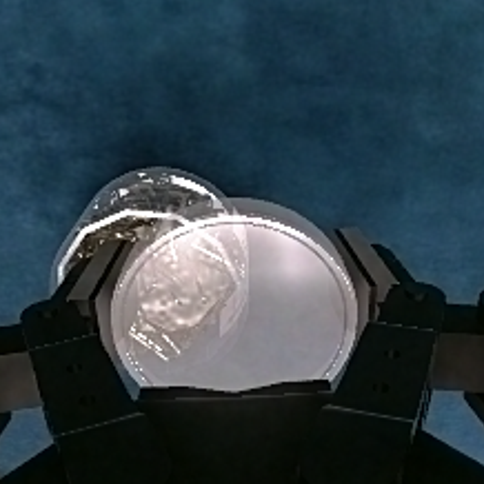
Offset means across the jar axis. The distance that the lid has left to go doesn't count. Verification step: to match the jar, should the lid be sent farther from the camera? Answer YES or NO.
YES

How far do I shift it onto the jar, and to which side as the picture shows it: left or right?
22.1 mm to the left

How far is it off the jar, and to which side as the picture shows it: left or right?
22.1 mm to the right

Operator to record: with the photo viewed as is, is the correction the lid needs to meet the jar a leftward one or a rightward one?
Leftward
